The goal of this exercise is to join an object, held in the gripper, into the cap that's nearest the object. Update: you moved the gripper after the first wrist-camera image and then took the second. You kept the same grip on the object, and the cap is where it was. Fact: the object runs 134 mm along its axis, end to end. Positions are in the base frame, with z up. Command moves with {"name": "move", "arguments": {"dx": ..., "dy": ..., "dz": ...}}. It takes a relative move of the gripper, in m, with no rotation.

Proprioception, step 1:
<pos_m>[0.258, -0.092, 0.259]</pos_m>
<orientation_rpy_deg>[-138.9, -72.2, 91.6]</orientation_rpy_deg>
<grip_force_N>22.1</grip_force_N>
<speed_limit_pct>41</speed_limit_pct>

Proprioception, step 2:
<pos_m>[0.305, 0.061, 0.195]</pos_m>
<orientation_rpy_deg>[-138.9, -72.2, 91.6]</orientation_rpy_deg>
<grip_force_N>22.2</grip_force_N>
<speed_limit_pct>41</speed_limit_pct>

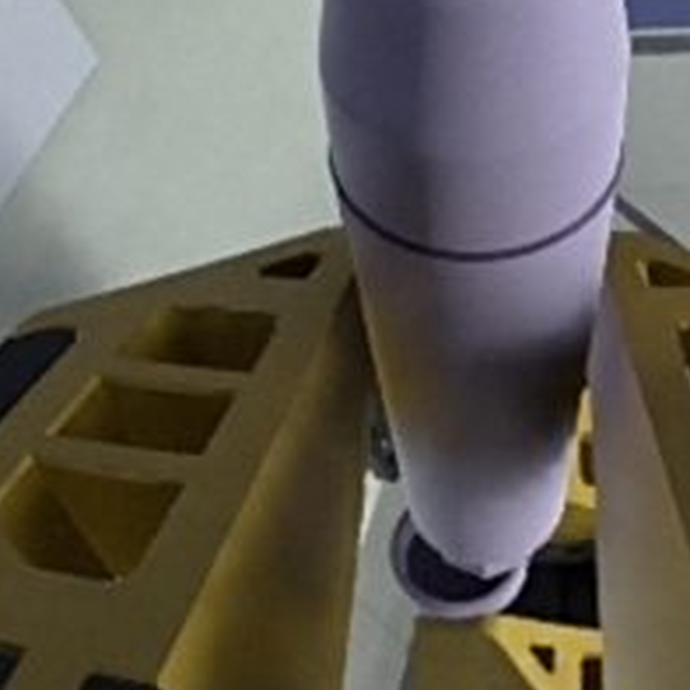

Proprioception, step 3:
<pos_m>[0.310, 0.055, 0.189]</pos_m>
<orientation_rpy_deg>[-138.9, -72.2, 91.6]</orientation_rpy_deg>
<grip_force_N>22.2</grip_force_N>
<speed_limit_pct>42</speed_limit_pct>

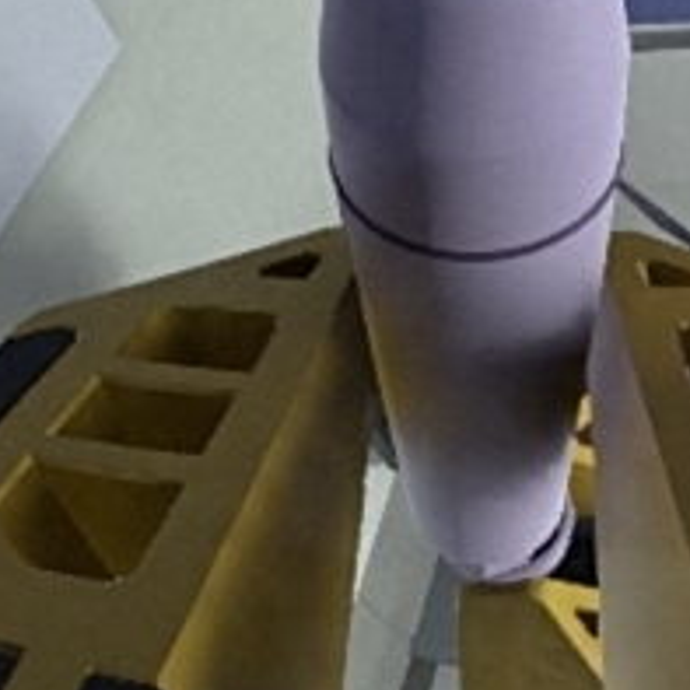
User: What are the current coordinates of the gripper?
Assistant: [0.310, 0.055, 0.189]
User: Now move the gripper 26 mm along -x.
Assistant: {"name": "move", "arguments": {"dx": -0.026, "dy": 0.000, "dz": 0.000}}
